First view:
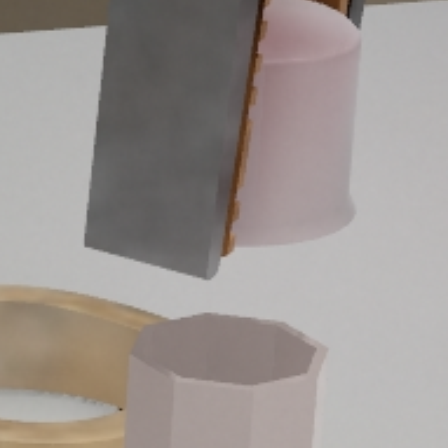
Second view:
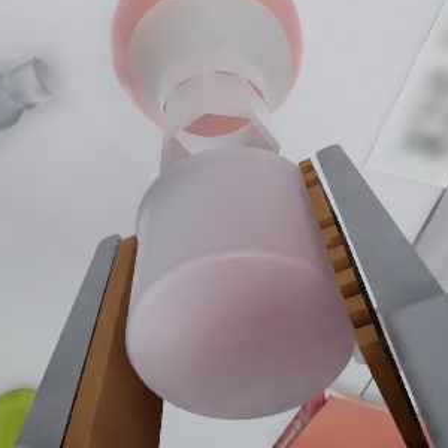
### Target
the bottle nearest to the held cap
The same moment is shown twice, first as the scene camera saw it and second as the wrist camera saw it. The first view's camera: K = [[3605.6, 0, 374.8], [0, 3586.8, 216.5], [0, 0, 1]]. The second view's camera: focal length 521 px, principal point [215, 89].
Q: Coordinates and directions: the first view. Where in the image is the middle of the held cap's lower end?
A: [223, 200]
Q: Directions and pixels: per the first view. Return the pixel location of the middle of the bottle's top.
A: [229, 350]
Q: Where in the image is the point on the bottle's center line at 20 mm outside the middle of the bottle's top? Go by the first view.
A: [240, 195]
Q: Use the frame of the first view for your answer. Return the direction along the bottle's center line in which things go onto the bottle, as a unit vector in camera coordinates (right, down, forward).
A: [-0.08, 0.94, 0.34]
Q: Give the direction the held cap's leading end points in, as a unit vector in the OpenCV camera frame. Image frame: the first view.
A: [-0.08, 0.94, 0.33]
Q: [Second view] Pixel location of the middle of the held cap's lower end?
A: [232, 230]
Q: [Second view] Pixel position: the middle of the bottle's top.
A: [219, 161]
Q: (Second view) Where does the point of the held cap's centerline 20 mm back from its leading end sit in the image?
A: [242, 330]
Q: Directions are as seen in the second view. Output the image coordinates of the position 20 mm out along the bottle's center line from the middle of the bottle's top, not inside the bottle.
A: [226, 225]
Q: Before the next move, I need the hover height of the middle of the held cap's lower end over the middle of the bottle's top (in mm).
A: 19.0 mm
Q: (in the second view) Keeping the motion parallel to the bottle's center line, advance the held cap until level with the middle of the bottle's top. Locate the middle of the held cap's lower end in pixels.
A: [224, 169]
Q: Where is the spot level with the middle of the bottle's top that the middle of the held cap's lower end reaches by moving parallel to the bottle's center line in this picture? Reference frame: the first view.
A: [212, 347]
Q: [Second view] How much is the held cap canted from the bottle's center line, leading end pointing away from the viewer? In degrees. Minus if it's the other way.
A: 0
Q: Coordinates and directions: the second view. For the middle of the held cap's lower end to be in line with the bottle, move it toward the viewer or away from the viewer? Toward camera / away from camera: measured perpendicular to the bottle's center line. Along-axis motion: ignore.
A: Toward
